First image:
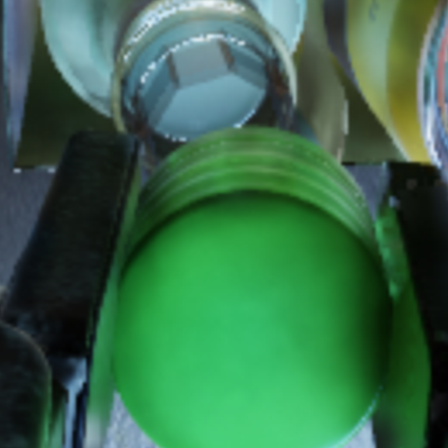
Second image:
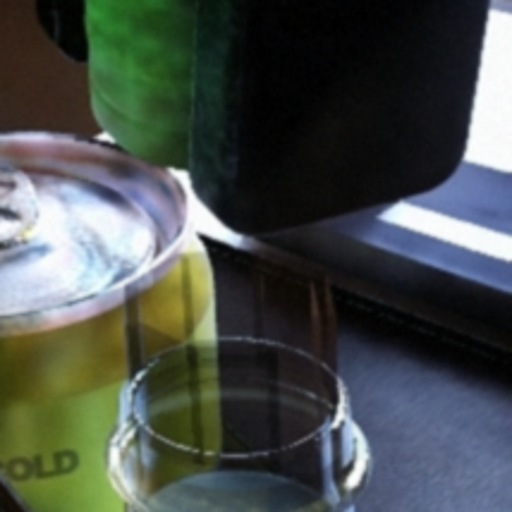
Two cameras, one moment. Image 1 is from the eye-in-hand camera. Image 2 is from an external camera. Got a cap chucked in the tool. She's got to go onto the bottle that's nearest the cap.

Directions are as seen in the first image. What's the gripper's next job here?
Swing the cap's tail end 7 degrees right and 7 degrees away from the camera, pivoting on its leading end. Move the cap 2 mm towards the camera. Then guide it straight on.
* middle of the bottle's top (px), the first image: [222, 147]
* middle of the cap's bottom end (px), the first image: [250, 250]
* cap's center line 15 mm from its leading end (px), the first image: [250, 322]
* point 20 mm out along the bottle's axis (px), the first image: [247, 225]
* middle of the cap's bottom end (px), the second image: [235, 94]
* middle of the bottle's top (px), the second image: [226, 298]
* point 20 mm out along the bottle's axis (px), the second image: [216, 111]
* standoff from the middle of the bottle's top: 21 mm
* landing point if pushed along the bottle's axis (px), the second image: [244, 290]
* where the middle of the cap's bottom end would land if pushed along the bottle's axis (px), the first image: [224, 165]
